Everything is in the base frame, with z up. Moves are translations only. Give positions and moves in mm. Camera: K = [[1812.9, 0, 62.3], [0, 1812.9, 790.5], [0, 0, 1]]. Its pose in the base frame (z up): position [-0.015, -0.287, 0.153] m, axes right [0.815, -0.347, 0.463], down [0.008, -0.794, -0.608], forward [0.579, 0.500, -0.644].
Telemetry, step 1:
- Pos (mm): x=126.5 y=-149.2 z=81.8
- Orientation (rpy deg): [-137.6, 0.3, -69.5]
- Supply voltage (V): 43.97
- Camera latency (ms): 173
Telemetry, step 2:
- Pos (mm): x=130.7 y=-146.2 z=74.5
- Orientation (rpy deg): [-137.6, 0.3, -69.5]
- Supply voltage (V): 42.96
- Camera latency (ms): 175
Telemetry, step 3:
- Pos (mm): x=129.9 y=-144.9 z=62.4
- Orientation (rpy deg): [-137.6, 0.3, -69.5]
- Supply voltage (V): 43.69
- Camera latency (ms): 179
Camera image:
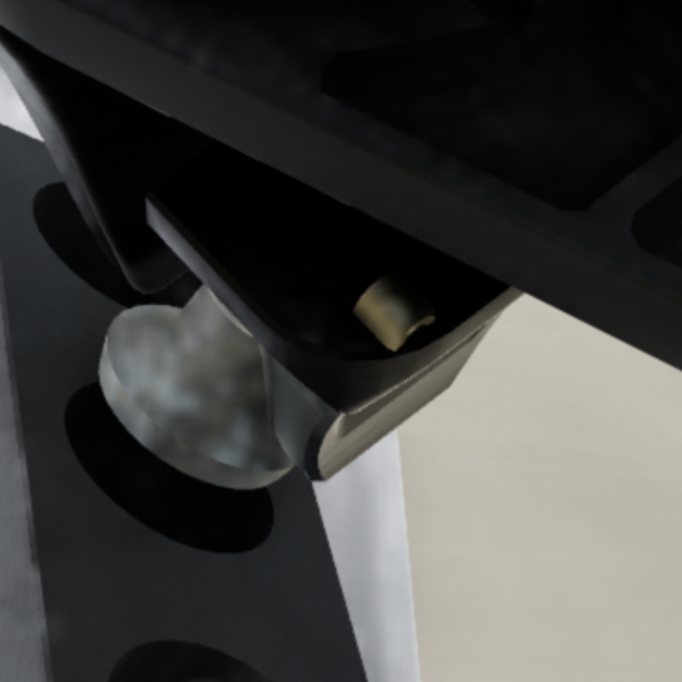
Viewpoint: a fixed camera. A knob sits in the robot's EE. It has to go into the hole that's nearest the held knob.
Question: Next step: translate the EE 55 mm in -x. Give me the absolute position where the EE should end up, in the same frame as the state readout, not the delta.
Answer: x=74.9 y=-144.9 z=62.4
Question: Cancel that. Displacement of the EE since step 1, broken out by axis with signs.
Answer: x=3.4 y=4.3 z=-19.4
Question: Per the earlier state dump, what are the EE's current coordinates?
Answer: x=129.9 y=-144.9 z=62.4
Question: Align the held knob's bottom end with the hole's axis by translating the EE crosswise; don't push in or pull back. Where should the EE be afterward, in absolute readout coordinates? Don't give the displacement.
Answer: x=125.4 y=-151.3 z=62.4
